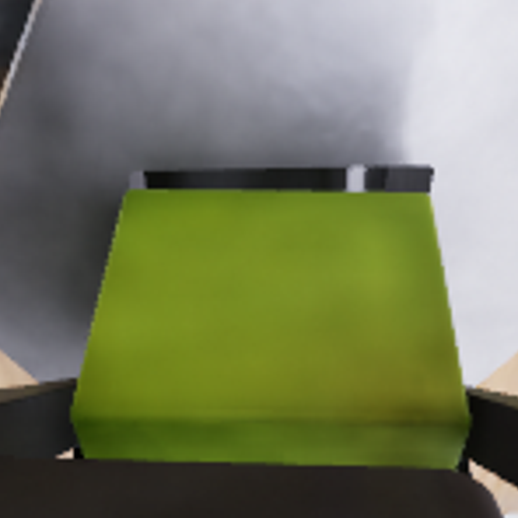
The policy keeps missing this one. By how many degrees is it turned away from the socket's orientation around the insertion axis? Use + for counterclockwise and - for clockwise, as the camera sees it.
2°

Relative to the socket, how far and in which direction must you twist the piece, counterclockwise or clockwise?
Twist it 2° clockwise.

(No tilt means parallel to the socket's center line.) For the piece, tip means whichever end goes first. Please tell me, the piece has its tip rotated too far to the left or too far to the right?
Too far to the right.

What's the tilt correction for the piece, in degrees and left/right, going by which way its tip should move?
6° left
